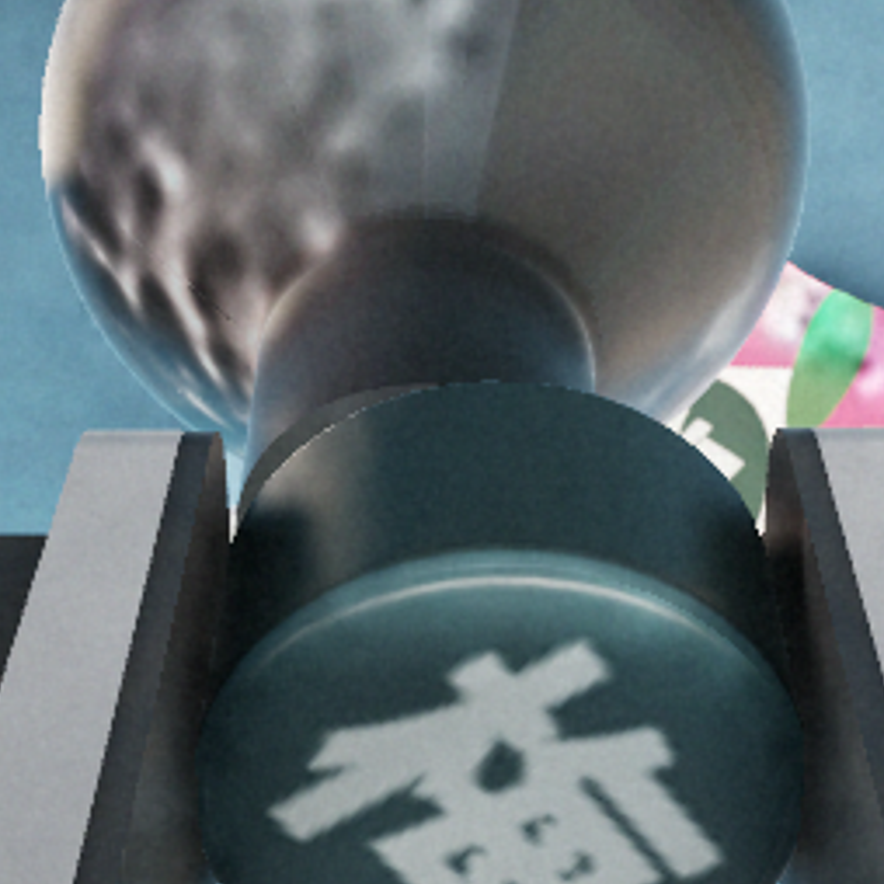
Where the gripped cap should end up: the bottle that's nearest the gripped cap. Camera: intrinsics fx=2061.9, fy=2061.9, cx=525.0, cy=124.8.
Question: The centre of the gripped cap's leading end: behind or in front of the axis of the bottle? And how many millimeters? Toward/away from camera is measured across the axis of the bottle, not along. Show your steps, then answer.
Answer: Leading end at (497, 609), bottle at (422, 535)
Gap along the axis ≈ 18.3 mm
Pushed straight on, it lands at (492, 404)
Its miss has a component of 130.6 px toward the viewer
Scale that way ≈ 12.56 px/mm
Offset = 130.6 / 12.56 = 10.4 mm
Answer: in front, 10.4 mm

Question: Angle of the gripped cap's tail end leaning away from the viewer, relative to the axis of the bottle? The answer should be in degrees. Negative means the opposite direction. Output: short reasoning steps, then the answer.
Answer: If it were straight, the gripped cap would be seen about 42° from end-on
It's seen about 39° from end-on
Its tail end leans 42 - 39 = 3° toward the viewer, so its leading end points away from the viewer
Answer: -3

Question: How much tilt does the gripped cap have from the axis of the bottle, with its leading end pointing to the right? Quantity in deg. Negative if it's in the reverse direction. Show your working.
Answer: Leading end at (497, 609)
10 mm back along its center line: (500, 740)
If it were straight, that would be at (501, 748)
The difference has a component of 1.3 px to the left
At about 20.08 px/mm, that's 1.3 / 20.08 = 0.1 mm
Its tail end leans asin(0.1 / 10) = 1° that way, so its leading end points to the right
Answer: 1

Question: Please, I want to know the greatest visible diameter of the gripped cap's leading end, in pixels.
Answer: 550 px

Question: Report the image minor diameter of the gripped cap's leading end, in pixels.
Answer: 436 px
